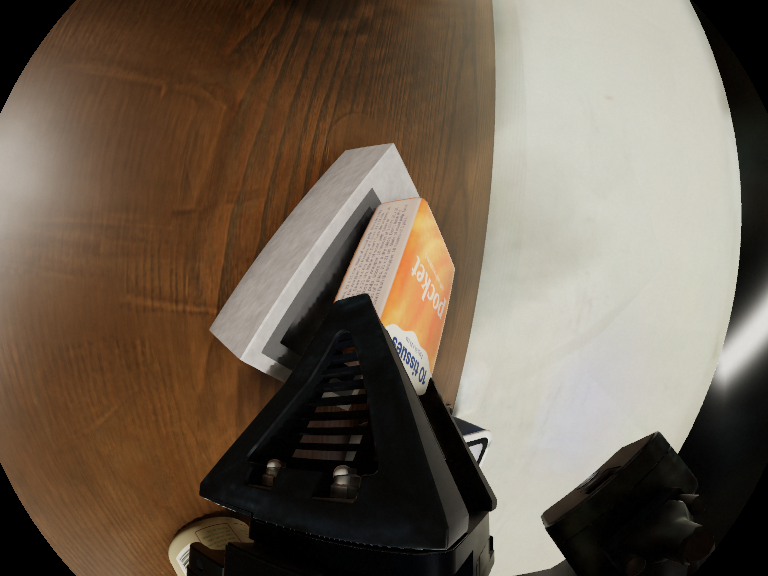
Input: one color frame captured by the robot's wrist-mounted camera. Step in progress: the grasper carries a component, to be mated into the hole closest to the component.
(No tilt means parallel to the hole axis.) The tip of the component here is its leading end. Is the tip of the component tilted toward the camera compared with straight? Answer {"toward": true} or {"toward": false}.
{"toward": true}

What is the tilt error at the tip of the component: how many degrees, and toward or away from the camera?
4° toward the camera

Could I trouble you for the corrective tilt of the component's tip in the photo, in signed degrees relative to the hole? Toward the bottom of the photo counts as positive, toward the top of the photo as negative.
-11°

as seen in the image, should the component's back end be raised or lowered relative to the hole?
it should be lowered.

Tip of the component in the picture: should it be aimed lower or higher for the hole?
higher

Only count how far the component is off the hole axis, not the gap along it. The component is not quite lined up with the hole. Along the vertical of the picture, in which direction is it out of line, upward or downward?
Upward
